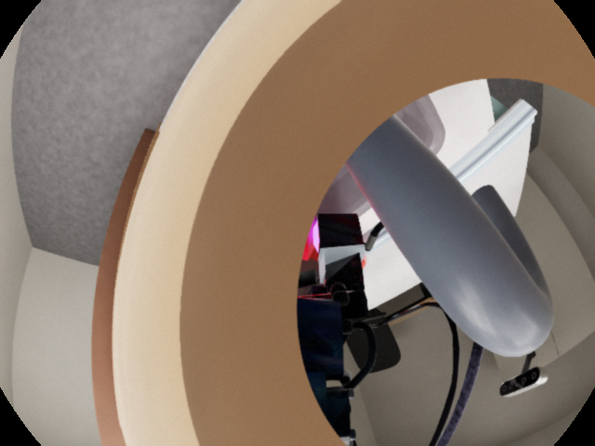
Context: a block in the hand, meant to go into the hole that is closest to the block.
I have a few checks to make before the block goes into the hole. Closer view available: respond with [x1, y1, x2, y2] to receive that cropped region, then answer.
[250, 200, 350, 300]
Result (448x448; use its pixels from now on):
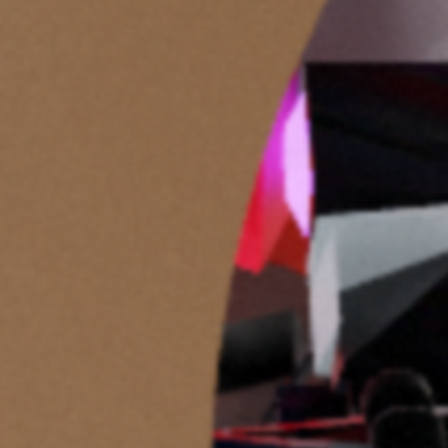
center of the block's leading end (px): (213, 218)
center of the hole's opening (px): (248, 352)
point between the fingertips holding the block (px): (202, 71)
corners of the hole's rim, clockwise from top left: (184, 334), (295, 307), (314, 370), (200, 398)
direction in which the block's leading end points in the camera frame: [0.03, 0.57, 0.82]
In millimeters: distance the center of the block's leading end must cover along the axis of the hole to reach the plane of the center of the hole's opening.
Can't tell exactly at this size: probably 54 to 80 mm. A closer look would help.
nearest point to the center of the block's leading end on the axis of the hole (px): (239, 218)
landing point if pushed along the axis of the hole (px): (228, 352)
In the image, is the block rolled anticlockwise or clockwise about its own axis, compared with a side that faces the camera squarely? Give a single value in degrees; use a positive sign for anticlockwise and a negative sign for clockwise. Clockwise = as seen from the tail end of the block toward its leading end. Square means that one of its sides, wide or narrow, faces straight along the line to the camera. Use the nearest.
-28
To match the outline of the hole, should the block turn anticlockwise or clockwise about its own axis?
anticlockwise
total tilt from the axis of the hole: 1°
